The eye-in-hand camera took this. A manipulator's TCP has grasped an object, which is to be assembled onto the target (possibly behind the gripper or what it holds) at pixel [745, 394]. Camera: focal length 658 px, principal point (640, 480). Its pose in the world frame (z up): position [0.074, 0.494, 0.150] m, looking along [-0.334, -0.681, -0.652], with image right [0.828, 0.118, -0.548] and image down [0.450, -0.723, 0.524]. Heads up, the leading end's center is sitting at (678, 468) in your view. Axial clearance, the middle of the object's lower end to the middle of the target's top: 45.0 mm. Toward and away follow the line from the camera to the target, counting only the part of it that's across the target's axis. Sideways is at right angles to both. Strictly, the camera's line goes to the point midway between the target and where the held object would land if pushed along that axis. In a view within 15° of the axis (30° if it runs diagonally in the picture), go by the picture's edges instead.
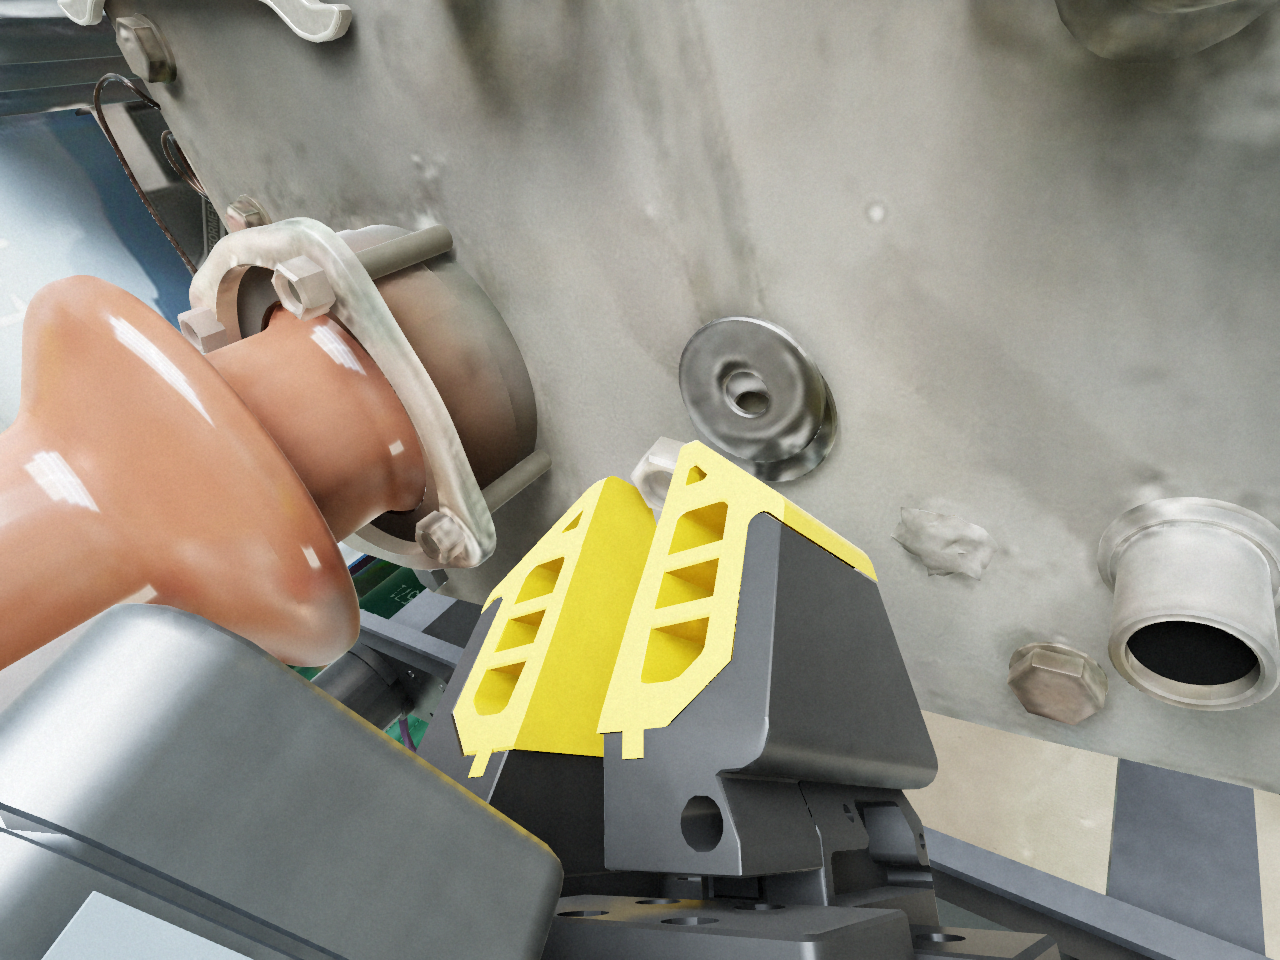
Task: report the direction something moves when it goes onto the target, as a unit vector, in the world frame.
[0.00, 0.00, -1.00]
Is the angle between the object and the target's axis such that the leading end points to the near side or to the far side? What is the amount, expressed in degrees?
2 degrees to the far side
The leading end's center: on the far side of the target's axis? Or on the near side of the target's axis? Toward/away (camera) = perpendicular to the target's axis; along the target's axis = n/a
Near side
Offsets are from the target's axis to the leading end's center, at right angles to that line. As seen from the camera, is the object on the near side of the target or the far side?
near
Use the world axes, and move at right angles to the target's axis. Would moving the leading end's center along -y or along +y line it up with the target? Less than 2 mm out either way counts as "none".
-y
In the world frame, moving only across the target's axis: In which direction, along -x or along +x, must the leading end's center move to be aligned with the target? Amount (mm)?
4.2 mm -x
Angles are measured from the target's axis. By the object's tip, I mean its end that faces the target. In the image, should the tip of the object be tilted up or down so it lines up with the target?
down
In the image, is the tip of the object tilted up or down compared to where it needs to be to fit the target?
up
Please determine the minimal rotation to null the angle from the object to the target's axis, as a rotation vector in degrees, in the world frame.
[-3, -10, 0]
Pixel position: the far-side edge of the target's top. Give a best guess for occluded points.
(704, 436)
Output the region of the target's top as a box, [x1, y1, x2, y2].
[677, 317, 823, 463]
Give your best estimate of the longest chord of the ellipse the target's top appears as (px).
160
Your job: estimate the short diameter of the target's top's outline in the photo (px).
129
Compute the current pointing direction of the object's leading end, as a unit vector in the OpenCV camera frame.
[0.40, -0.63, 0.67]
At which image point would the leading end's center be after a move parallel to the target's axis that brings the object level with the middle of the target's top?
(765, 381)
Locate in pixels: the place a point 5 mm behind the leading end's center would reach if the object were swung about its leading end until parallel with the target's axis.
(666, 480)
